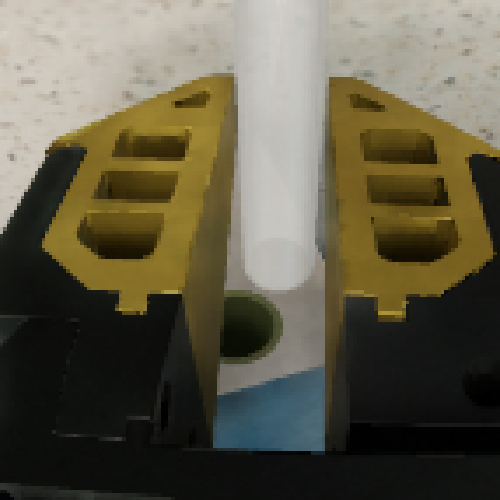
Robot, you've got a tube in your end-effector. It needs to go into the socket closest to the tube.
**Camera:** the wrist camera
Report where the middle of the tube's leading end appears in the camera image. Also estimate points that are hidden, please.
[278, 263]
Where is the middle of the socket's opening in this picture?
[235, 326]
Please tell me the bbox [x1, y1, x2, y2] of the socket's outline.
[197, 296, 274, 357]
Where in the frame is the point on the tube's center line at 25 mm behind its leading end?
[279, 184]
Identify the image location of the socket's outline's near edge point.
[235, 357]
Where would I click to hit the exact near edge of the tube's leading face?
[279, 292]
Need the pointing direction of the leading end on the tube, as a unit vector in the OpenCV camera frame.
[0.00, 0.65, 0.76]
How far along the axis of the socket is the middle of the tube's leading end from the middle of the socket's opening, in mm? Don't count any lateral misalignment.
21.6 mm
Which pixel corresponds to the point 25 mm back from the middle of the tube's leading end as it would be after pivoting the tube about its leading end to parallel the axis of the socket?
[279, 175]
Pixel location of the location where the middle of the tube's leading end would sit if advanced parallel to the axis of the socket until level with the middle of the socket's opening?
[277, 326]
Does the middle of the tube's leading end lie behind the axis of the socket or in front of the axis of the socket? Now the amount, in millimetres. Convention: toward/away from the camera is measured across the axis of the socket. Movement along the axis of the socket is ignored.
0.3 mm in front
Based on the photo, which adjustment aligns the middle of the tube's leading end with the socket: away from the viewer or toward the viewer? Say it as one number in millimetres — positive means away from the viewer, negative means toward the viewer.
0.3
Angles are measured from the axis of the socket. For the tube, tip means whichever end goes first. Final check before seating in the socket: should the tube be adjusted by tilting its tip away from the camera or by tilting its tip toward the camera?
It should be adjusted by tilting its tip 5° toward the camera.
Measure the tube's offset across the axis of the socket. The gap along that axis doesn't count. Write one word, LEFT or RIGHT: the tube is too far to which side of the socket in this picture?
RIGHT
